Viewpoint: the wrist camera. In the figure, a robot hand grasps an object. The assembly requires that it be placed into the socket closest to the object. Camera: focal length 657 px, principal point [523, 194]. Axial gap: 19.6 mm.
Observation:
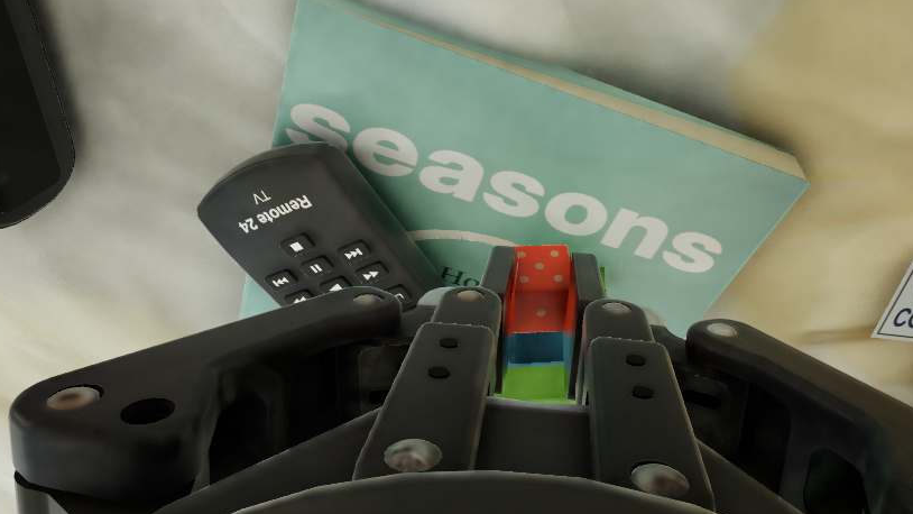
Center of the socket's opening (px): [540, 332]
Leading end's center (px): [536, 309]
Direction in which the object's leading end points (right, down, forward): [-0.04, 0.77, 0.63]
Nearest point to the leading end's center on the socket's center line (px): [528, 300]
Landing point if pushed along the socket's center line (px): [547, 341]

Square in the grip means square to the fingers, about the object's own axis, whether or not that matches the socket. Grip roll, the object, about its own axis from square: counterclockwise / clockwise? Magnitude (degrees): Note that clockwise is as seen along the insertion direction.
Counterclockwise, 9.2°

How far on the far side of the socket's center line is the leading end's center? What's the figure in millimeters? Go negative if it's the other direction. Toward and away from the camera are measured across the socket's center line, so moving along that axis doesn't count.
-3

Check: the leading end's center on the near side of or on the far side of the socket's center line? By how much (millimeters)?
Near side, 3 mm

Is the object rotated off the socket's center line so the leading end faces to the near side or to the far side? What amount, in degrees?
Near side, 9.5°

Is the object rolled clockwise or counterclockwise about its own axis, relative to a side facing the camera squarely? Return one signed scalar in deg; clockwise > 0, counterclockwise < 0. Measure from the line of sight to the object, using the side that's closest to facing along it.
-9.1

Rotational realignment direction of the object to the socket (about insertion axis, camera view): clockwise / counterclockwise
clockwise

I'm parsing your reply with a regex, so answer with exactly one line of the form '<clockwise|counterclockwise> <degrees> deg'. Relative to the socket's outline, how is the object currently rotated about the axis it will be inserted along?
counterclockwise 6.6 deg
